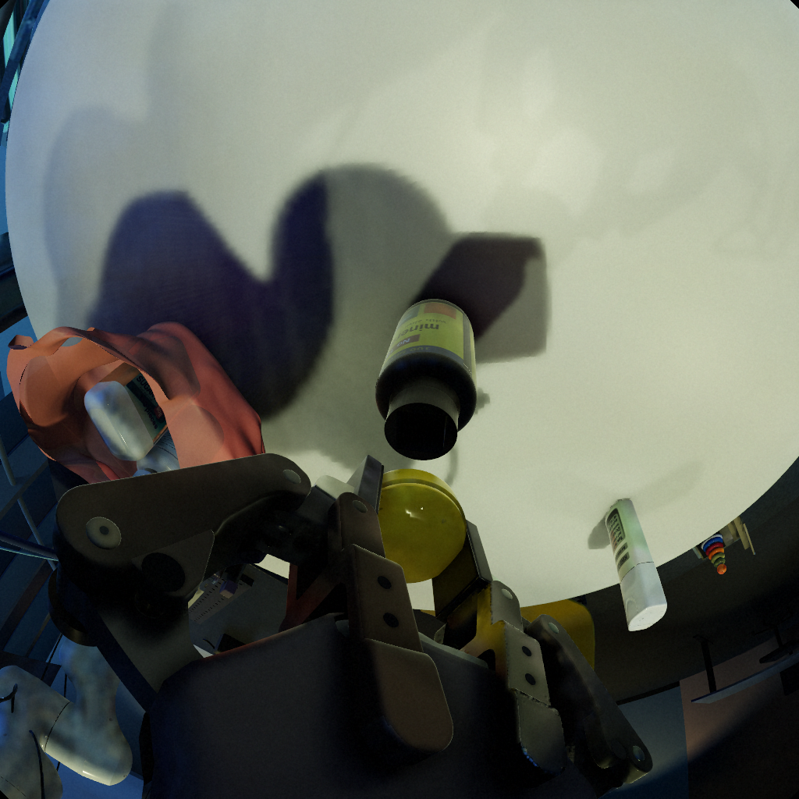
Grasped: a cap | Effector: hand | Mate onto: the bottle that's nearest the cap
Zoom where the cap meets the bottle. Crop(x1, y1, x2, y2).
crop(260, 370, 530, 640)
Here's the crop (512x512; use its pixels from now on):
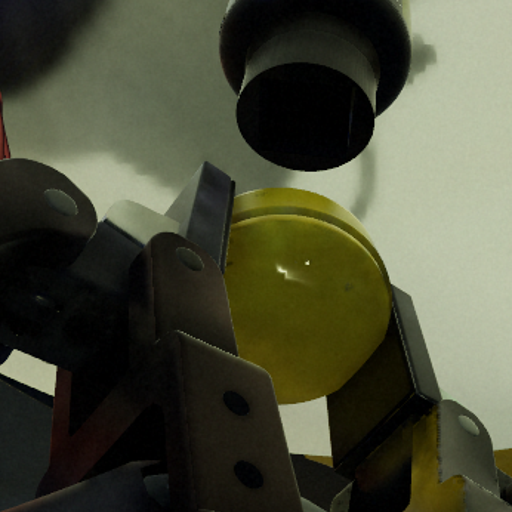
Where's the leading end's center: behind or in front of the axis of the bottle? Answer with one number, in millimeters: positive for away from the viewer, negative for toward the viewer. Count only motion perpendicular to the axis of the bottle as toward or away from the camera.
10
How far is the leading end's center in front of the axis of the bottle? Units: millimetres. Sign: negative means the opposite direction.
-10
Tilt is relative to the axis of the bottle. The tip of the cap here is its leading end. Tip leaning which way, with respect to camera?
Away from the camera.
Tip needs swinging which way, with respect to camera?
Toward the camera.
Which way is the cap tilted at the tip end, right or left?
Left
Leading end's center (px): (278, 282)
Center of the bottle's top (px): (304, 120)
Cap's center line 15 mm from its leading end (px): (281, 321)
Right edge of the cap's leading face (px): (378, 293)
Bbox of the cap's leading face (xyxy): [176, 187, 380, 366]
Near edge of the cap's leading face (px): (289, 187)
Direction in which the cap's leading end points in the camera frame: [-0.01, -0.17, 0.99]
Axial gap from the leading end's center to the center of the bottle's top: 39 mm
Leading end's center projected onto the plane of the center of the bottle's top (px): (300, 152)
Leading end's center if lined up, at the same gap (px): (282, 251)
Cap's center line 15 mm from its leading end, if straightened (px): (267, 345)
